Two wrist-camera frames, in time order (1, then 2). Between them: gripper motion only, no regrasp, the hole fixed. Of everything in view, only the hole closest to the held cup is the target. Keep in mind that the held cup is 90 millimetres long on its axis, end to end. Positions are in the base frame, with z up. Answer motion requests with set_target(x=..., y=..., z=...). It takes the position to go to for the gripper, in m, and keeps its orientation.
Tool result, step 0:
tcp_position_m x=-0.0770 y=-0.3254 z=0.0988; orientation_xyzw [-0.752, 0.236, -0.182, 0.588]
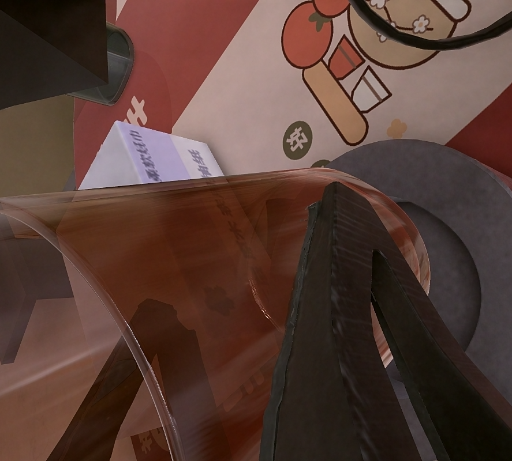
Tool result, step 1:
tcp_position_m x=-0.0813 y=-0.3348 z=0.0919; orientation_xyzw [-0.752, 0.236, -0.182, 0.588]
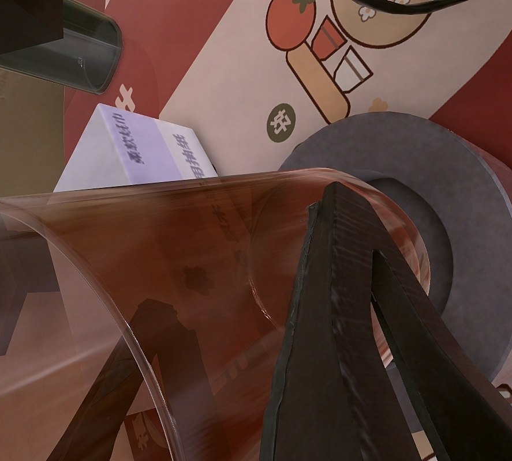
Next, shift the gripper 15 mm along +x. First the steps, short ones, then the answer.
Now at x=-0.0813 y=-0.3348 z=0.0919
Move by x=0.0150 y=0.0000 z=0.0000
x: -0.0813 + 0.0150 = -0.0663
y: -0.3348 + 0.0000 = -0.3348
z: 0.0919 + 0.0000 = 0.0919
Answer: set_target(x=-0.0663, y=-0.3348, z=0.0919)

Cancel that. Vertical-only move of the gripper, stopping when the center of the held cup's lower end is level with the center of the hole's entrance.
set_target(x=-0.0813, y=-0.3348, z=0.0790)
